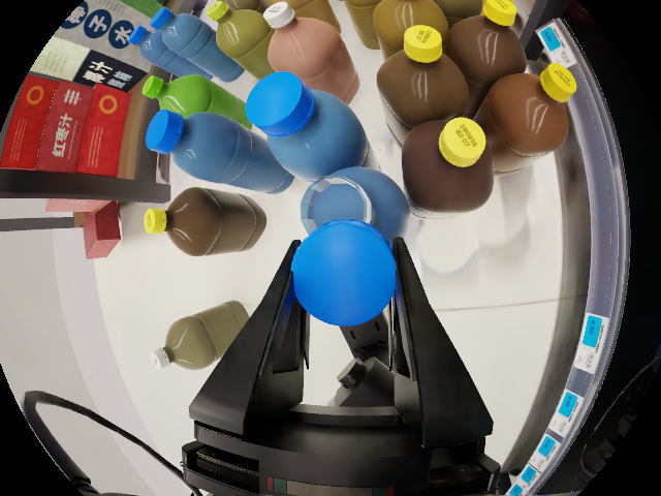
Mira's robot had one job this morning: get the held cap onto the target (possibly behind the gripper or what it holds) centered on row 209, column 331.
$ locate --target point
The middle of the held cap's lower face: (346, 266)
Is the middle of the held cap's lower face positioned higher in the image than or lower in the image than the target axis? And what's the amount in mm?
lower, 27.8 mm

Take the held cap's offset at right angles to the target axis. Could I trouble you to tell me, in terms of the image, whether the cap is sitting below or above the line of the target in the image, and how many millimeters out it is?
Below, 27.8 mm

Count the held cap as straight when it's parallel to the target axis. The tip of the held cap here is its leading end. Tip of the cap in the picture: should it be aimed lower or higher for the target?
lower

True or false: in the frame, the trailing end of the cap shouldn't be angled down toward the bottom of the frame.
True

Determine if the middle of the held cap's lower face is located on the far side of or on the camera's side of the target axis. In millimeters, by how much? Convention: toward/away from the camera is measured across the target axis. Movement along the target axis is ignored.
camera's side, 8.5 mm

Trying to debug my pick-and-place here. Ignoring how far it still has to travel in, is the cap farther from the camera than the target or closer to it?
Closer

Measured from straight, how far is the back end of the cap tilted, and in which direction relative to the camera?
10°, toward the camera

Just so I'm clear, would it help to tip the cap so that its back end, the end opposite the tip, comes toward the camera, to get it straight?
No

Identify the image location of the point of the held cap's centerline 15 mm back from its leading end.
(343, 275)

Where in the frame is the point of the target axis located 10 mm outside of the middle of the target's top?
(325, 207)

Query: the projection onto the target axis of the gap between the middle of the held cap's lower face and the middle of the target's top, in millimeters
12.6 mm

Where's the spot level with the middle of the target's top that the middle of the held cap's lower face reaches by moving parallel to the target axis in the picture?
(352, 263)

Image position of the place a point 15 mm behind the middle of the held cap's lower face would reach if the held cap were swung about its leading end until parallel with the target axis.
(336, 272)

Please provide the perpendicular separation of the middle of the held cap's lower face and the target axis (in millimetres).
29.1 mm
